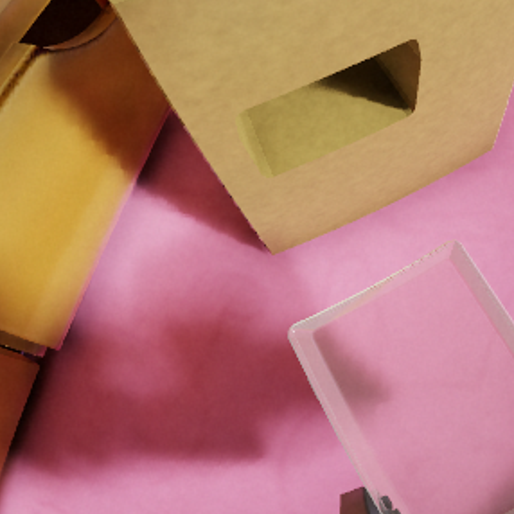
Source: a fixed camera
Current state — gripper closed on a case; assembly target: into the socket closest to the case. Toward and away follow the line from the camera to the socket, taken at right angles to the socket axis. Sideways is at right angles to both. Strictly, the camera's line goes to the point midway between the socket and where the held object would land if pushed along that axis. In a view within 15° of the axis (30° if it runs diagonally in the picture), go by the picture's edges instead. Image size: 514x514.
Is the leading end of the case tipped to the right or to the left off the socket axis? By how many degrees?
3 degrees left
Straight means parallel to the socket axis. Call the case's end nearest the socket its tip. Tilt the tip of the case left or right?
Right
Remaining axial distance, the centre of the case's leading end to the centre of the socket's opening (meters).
0.034 m
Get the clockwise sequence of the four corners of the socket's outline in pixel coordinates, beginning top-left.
[228, 116], [421, 34], [417, 111], [261, 181]
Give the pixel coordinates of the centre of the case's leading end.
[374, 288]
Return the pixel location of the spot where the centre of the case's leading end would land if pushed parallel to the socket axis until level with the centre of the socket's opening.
[313, 162]
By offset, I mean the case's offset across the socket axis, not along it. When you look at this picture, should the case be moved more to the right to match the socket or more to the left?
right
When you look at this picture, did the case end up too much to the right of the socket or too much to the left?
left
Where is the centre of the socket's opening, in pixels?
[337, 115]
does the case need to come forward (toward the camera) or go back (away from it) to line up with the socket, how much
forward, 14 mm
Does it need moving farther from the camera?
No.
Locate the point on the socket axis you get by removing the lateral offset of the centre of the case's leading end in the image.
[413, 250]
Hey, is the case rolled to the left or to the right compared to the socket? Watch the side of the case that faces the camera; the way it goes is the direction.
Left
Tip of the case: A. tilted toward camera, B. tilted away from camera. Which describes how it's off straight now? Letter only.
A
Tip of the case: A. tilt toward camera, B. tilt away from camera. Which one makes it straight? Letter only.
B
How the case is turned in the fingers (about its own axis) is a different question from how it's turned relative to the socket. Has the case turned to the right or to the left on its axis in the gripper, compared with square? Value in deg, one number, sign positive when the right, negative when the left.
-1
